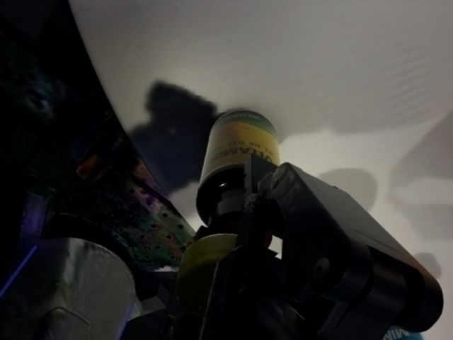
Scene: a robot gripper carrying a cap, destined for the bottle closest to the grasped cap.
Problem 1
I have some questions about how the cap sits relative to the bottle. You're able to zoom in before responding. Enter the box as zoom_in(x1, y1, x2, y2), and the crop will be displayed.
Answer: zoom_in(160, 160, 340, 340)
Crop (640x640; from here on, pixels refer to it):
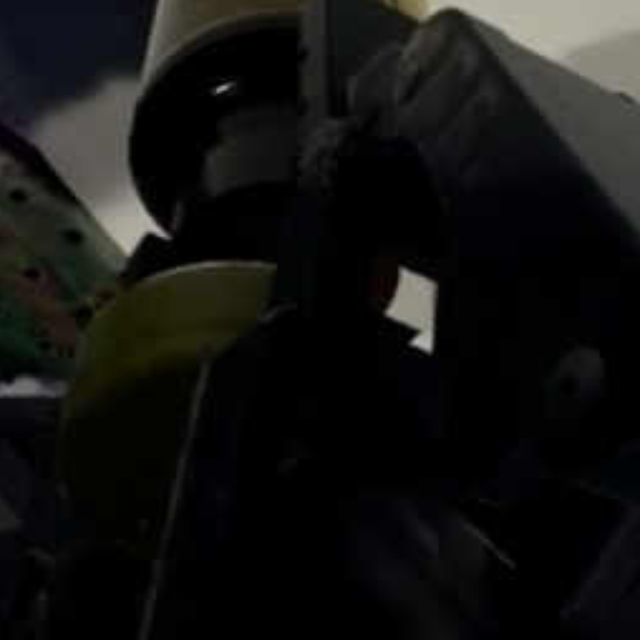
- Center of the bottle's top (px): [282, 271]
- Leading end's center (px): [239, 383]
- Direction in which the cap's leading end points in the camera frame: [0.04, -0.54, 0.84]
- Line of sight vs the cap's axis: 48.7°
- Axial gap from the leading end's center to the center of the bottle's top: 24.8 mm
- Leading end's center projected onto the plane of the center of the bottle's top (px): [249, 243]
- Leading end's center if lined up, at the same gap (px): [277, 413]
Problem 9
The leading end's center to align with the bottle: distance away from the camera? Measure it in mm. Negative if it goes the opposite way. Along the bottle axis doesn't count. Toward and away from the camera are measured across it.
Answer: 4.9
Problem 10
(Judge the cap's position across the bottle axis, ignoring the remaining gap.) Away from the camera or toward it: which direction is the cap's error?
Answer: Toward the camera.
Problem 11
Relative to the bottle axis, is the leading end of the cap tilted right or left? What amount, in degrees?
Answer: Left, 1.3°
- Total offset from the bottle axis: 6.8 mm
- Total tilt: 1.3°
